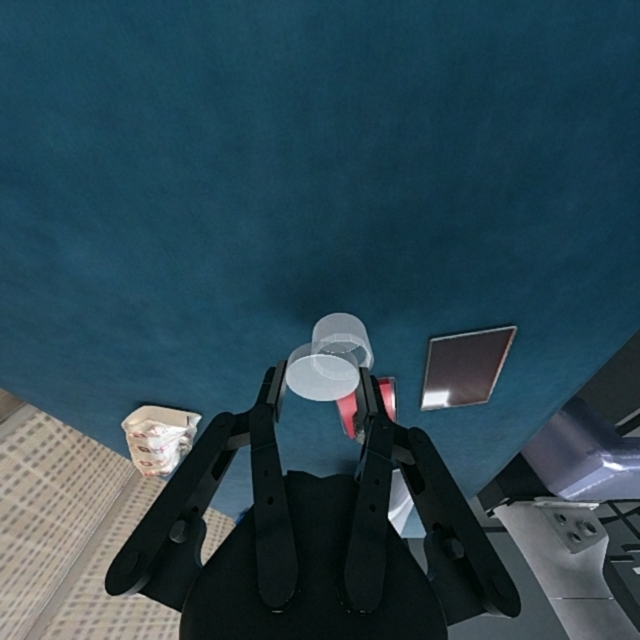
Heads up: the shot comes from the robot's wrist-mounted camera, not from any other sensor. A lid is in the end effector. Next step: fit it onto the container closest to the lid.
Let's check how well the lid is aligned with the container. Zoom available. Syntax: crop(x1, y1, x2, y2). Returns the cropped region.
crop(240, 300, 390, 450)
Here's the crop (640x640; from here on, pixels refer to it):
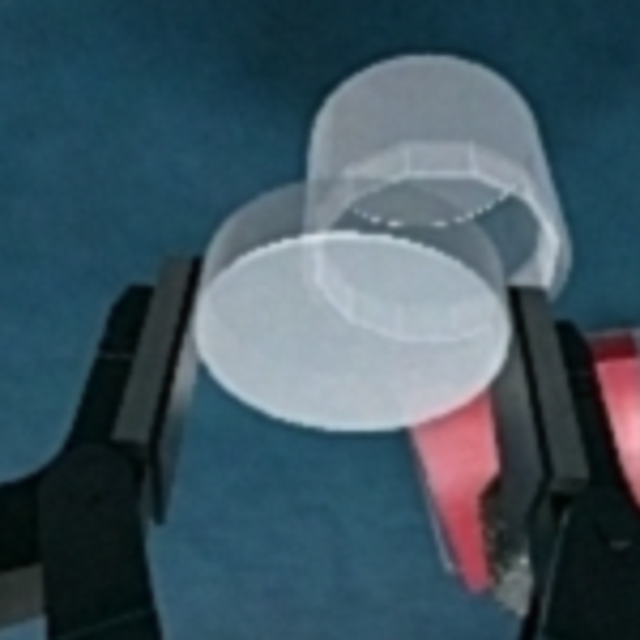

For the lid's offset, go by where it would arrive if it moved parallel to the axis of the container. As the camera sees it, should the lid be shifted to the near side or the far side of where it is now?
the far side

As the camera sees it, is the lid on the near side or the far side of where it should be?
the near side

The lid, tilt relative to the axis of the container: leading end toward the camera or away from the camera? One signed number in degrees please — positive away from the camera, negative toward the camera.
-1

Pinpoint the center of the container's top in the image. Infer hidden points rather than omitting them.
(435, 263)

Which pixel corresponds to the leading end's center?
(352, 287)

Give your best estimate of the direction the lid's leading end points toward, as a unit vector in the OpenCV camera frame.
[0.04, -0.59, 0.81]

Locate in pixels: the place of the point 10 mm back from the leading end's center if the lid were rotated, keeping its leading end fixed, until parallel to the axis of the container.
(352, 332)

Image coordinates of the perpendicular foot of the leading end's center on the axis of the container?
(439, 301)

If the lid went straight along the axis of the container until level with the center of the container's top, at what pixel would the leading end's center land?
(352, 249)
